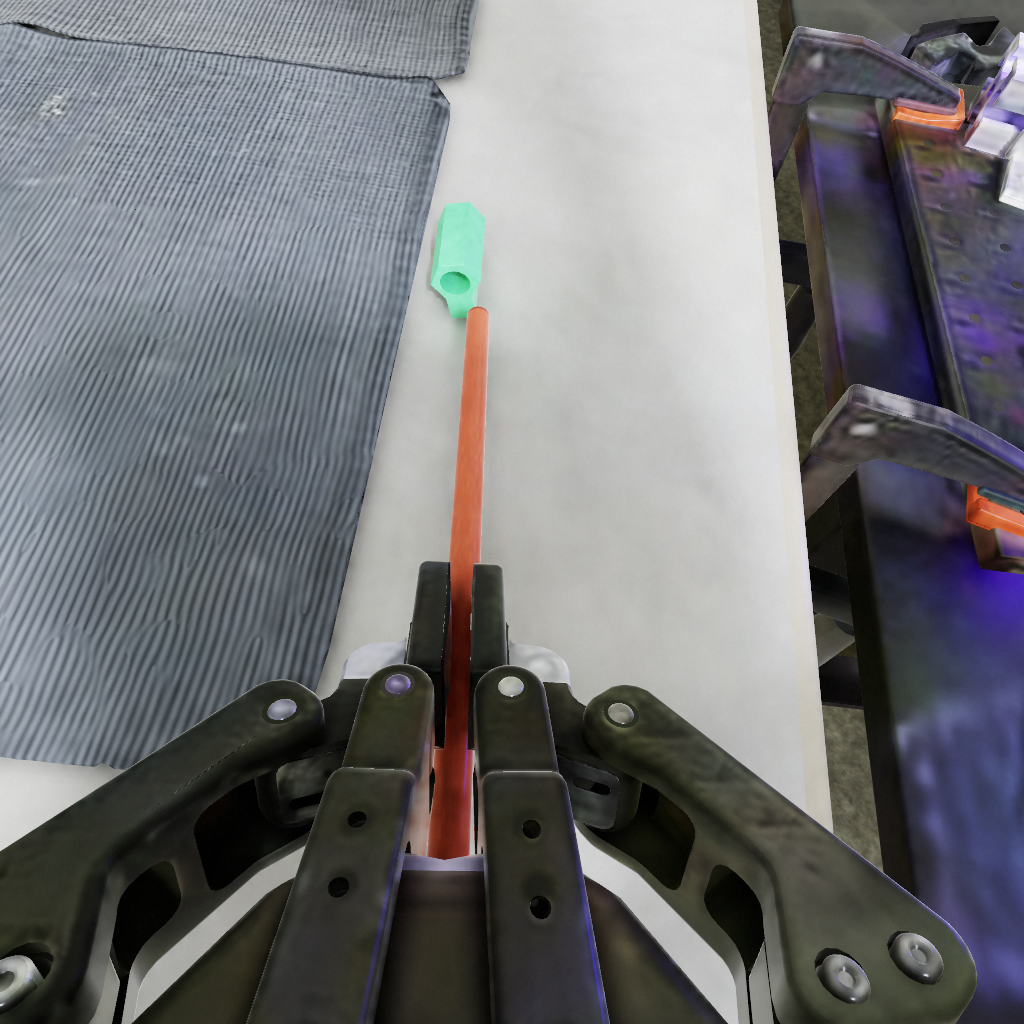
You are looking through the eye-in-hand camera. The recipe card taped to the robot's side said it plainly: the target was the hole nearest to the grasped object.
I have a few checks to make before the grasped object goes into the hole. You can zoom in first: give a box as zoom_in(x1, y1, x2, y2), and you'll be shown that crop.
zoom_in(410, 210, 630, 430)
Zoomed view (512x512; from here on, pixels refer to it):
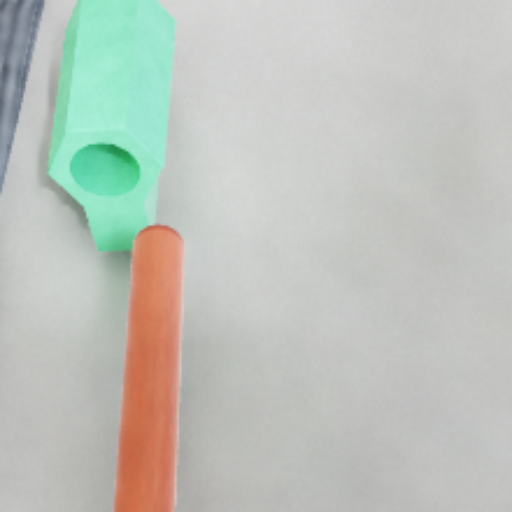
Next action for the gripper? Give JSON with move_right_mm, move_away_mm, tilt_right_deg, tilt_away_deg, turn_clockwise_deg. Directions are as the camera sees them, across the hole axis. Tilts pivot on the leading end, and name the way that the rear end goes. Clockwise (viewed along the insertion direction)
{"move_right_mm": -9.7, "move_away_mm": 8.6, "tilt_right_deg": -1, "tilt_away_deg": 14, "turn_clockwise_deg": 0}
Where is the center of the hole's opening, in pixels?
(105, 170)
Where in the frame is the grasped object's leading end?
(159, 245)
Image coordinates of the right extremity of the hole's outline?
(140, 174)
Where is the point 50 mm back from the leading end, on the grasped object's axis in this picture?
(147, 456)
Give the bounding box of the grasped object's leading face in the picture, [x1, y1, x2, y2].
[132, 222, 185, 267]
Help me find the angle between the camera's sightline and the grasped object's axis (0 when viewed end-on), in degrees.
33°
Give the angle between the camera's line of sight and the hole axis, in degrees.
45°
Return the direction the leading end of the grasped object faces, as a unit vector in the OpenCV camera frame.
[0.00, -0.76, 0.66]
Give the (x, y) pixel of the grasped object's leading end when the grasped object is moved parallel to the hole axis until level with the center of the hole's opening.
(167, 138)
